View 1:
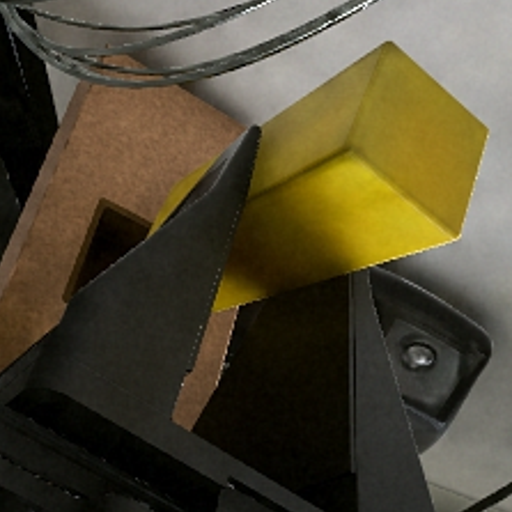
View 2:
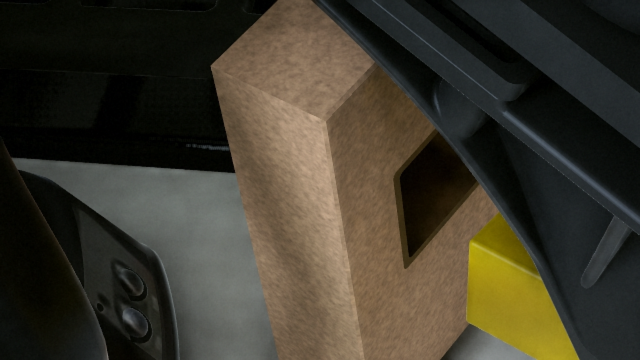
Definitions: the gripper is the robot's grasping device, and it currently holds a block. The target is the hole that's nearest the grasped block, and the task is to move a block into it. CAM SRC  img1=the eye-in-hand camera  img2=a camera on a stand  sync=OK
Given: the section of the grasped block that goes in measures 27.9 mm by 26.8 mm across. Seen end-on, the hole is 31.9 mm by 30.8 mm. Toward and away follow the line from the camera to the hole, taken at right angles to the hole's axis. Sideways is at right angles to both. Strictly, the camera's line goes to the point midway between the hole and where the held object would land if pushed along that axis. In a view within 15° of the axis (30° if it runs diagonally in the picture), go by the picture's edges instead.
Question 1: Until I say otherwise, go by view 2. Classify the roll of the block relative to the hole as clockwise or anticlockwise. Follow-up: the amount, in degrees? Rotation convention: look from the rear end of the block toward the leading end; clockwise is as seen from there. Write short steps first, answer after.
Across its leading end, its midline runs from (465, 282) to (533, 213)
Matched to the hole, that would run from (465, 287) to (533, 207)
So it's rolled about 8° clockwise
So: 8° clockwise
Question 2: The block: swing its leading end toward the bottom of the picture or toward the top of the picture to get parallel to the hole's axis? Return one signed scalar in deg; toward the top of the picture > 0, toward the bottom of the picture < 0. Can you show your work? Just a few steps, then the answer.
Leading end at (500, 247)
10 mm back along its center line: (536, 266)
If it were straight, that would be at (537, 265)
The difference has a component of 0.4 px toward the bottom of the picture
At about 4.4 px/mm, that's 0.4 / 4.4 = 0.1 mm
Its rear end leans asin(0.1 / 10) = 1° that way, so its leading end points toward the top of the picture
So: -1
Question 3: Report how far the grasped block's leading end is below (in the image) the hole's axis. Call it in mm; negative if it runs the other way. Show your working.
Leading end at (500, 247), hole at (443, 174)
Gap along the axis ≈ 20.3 mm
Pushed straight in, it lands at (427, 211)
Its miss has a component of 40.0 px toward the bottom of the picture
Scale that way ≈ 4.25 px/mm
Offset = 40.0 / 4.25 = 9.4 mm
So: 9.4
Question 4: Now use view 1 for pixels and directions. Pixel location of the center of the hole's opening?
(134, 272)
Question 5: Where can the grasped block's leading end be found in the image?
(193, 248)
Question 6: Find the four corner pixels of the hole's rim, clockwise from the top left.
(104, 205), (192, 250), (164, 340), (70, 297)
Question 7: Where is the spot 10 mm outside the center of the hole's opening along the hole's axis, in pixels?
(149, 264)
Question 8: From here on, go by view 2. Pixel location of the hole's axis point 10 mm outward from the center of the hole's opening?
(479, 191)
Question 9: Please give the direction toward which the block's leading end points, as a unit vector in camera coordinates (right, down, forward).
[-0.78, -0.41, 0.47]
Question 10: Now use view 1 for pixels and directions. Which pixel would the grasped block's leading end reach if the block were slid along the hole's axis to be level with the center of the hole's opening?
(161, 264)
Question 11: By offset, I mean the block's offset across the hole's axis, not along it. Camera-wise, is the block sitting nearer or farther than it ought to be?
farther
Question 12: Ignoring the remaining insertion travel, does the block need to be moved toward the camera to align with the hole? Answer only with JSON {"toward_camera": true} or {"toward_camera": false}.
{"toward_camera": true}
